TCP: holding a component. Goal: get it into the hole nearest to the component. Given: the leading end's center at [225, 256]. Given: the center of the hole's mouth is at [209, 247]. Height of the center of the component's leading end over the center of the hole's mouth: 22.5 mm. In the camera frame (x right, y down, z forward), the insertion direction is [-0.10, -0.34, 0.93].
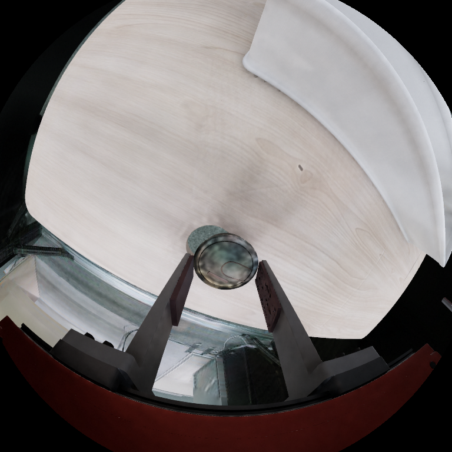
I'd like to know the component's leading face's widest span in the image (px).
52

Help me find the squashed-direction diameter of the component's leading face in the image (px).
44

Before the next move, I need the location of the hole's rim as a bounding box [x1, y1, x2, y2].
[186, 225, 233, 267]

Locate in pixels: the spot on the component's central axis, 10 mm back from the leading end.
[225, 263]

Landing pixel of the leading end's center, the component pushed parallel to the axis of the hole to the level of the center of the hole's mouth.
[223, 244]

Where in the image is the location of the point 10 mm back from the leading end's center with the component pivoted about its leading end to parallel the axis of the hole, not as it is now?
[226, 263]

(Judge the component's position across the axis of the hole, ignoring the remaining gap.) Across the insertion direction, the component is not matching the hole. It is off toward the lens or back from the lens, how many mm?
Toward the lens, 1.8 mm.

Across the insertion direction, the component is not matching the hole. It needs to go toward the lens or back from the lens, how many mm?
Back from the lens, 1.8 mm.
